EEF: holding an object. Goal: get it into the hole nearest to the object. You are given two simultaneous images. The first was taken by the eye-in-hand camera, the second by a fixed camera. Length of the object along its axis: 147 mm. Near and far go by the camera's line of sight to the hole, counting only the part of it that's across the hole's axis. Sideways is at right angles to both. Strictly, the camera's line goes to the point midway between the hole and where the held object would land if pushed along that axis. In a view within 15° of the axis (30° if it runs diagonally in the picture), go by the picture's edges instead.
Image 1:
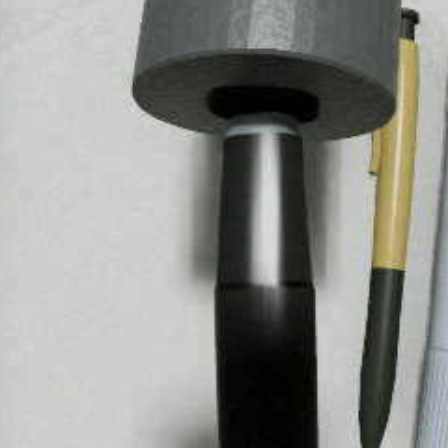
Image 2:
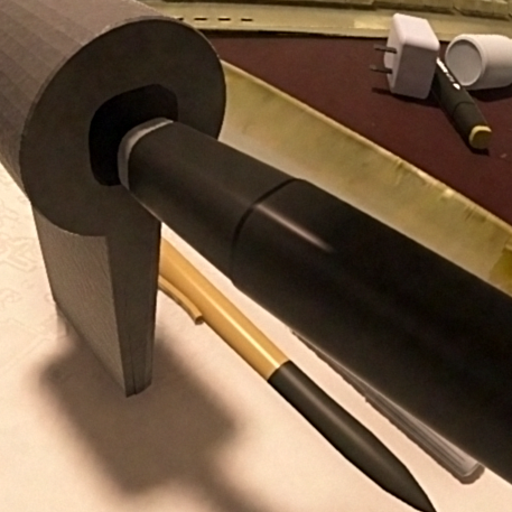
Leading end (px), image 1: [262, 123]
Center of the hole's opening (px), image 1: [263, 106]
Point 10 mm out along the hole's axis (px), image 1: [257, 168]
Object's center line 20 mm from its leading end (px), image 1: [265, 251]
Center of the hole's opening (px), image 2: [135, 136]
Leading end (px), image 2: [143, 151]
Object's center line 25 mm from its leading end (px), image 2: [267, 231]
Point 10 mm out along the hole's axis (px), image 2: [173, 166]
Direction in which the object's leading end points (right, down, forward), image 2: [-0.66, -0.43, 0.61]
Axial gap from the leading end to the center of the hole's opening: 2.3 mm
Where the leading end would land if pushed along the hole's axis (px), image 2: [135, 144]
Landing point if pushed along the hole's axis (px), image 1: [263, 109]
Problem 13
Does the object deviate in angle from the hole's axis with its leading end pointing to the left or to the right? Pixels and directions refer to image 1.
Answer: Left
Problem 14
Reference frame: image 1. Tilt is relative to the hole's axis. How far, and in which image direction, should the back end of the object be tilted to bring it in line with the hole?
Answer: 5° to the left
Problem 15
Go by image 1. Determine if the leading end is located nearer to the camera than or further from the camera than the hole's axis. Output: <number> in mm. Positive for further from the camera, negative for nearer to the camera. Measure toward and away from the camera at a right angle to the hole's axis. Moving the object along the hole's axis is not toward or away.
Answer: 1.6
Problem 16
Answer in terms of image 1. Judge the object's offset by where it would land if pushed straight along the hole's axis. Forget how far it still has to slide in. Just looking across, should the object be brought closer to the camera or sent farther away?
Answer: closer
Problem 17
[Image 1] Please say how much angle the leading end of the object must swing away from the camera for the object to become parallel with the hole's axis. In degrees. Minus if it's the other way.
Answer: -1
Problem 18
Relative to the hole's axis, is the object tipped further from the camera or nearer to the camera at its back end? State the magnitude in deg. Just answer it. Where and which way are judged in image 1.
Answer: 1 degree nearer
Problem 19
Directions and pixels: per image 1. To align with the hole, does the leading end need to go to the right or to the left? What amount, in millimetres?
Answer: 0.1 mm left
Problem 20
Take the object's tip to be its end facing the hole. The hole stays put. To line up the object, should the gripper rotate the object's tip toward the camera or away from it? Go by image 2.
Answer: Rotate the tip 3° away from the camera.
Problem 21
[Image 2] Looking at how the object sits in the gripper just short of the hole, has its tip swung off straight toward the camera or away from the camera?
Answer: Its tip has swung 3° toward the camera.
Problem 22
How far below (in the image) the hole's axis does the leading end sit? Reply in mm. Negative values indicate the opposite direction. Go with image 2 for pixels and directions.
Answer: 1.0
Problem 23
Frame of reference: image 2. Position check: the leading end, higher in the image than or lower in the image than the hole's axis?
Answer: Lower
